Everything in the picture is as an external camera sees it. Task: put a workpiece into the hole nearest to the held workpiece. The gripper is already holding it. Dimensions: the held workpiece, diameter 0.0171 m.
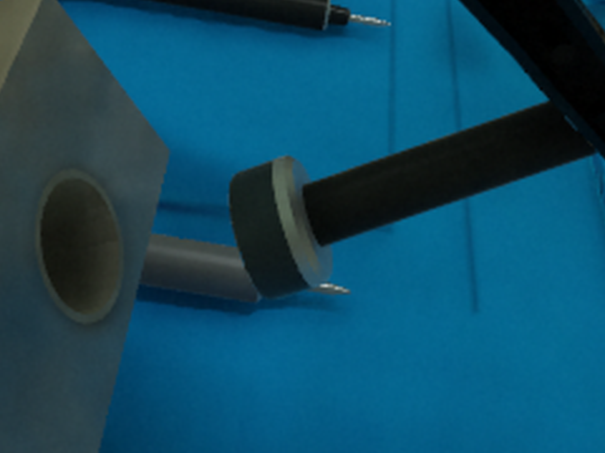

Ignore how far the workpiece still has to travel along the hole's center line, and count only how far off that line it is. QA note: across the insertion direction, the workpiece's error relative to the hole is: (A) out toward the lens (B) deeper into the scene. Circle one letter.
B
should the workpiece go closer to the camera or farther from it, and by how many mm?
closer to the camera, 1.3 mm
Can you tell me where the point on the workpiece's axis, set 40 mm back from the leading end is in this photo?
(534, 139)
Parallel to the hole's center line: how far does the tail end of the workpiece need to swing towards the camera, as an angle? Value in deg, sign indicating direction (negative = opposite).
10
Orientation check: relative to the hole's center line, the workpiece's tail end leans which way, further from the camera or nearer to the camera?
Further
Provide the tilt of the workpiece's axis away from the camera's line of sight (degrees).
76°
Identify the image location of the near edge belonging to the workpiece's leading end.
(233, 242)
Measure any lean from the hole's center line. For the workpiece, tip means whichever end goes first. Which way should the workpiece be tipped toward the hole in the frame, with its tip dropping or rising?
rising
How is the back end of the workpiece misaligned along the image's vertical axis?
Tilted up
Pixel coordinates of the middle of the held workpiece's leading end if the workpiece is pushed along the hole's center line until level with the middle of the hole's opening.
(93, 277)
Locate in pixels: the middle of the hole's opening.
(82, 244)
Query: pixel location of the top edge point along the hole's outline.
(70, 177)
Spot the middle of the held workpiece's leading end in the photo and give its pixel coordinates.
(249, 237)
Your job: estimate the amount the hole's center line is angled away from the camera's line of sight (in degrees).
57°
